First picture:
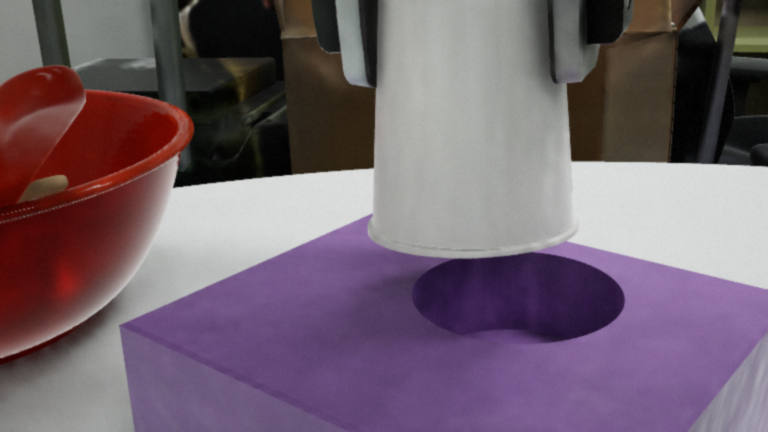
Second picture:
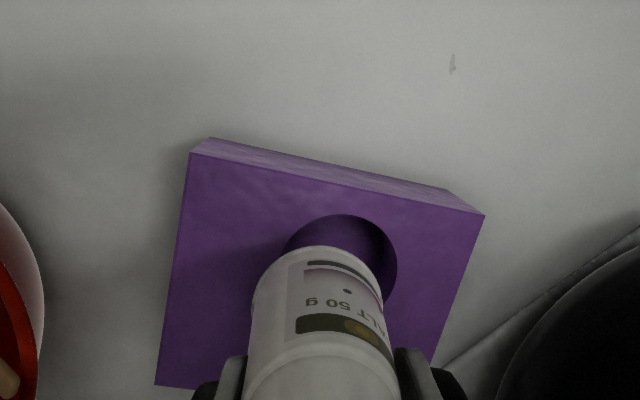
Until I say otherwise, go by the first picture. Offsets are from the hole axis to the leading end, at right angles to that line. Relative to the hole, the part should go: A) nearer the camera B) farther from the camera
B
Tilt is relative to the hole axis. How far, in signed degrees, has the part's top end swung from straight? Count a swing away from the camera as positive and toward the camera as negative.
+6°
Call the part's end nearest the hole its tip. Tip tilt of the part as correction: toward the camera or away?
As correction, the tip should be tilted 6° away from the camera.
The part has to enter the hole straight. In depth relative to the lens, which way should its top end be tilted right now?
Toward the lens
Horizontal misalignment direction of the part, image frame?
left
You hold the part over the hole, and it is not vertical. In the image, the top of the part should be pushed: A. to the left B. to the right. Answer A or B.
B
